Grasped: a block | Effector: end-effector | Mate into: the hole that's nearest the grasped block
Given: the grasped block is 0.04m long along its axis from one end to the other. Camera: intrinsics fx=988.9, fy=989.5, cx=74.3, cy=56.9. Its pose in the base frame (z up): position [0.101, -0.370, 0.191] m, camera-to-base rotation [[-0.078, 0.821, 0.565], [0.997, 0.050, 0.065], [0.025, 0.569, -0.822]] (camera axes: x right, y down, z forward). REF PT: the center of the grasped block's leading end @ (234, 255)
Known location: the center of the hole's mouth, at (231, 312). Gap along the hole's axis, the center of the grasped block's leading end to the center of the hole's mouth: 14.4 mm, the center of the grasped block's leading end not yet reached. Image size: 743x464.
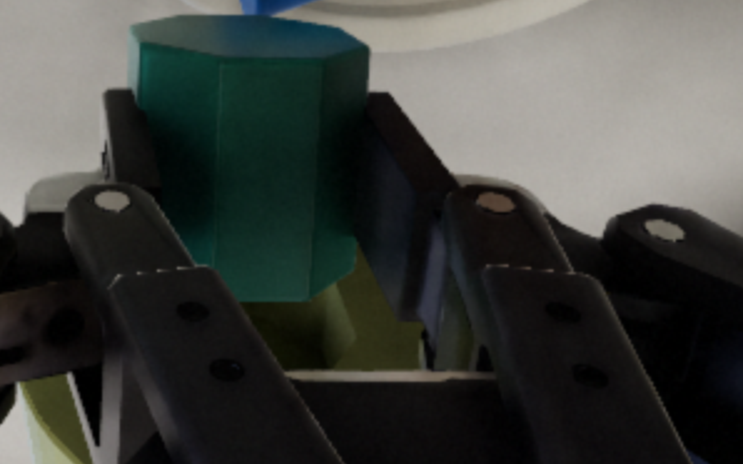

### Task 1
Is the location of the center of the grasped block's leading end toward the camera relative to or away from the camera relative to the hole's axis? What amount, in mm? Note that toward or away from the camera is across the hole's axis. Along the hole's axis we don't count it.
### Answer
0 mm
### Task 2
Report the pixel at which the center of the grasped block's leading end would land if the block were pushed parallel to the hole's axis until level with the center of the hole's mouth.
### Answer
(233, 310)
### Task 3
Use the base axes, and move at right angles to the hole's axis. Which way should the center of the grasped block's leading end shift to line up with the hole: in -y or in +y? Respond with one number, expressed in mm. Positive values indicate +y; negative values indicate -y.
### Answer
0
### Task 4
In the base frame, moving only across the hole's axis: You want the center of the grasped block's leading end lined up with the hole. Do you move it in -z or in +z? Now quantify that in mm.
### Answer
0 mm
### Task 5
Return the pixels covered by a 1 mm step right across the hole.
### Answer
5.5
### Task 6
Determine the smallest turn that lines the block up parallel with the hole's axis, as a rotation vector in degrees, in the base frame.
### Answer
[-4, 21, 6]
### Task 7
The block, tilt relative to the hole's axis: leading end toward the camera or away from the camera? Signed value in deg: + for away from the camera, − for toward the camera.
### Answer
-22
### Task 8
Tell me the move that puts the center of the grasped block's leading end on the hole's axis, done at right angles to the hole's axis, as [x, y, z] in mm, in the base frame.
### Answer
[0.1, -0.4, 0.4]
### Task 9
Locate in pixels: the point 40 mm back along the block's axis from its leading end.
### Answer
(245, 33)
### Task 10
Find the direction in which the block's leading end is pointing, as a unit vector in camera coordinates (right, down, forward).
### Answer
[-0.01, 0.97, 0.22]
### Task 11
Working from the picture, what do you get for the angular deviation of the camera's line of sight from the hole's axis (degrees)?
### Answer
41 degrees
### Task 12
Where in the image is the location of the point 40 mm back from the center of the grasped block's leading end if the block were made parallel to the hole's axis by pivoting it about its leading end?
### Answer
(236, 71)
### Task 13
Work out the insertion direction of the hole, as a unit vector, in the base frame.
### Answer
[0.99, 0.16, 0.00]
